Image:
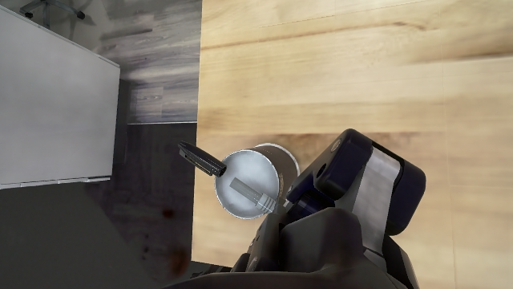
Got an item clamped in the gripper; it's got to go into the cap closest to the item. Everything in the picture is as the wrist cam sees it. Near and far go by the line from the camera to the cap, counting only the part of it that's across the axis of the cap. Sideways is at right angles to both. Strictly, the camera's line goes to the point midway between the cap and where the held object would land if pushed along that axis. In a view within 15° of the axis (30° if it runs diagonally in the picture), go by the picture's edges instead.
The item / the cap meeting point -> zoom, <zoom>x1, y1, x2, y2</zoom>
<zoom>180, 140, 280, 240</zoom>
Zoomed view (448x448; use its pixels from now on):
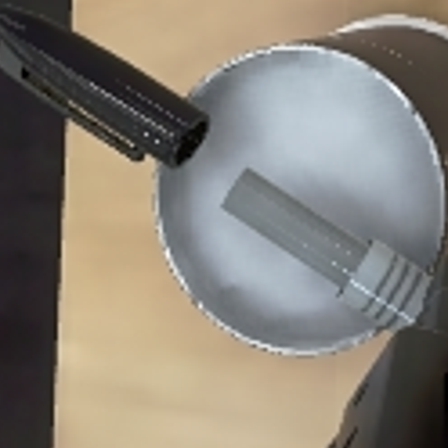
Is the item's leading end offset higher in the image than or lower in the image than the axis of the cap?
lower
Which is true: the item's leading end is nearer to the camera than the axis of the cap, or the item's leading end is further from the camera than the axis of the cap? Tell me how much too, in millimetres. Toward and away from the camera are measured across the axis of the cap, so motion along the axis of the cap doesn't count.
Can't tell exactly from this view: probably between 13.0 mm nearer and 3.0 mm nearer. I'd look again from closer, or from another side.
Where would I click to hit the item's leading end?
[234, 187]
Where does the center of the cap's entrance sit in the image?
[191, 142]
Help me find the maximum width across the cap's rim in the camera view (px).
54
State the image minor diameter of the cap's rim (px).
17
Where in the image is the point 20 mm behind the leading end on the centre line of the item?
[325, 247]
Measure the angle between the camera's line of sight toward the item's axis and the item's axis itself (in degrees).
85
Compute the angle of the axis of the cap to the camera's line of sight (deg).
72
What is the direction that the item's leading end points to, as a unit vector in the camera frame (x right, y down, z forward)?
[-0.84, -0.54, 0.09]
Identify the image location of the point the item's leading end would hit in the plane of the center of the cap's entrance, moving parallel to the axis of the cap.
[175, 147]
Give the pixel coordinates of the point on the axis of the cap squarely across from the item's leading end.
[248, 179]
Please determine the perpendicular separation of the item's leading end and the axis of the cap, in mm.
6.4
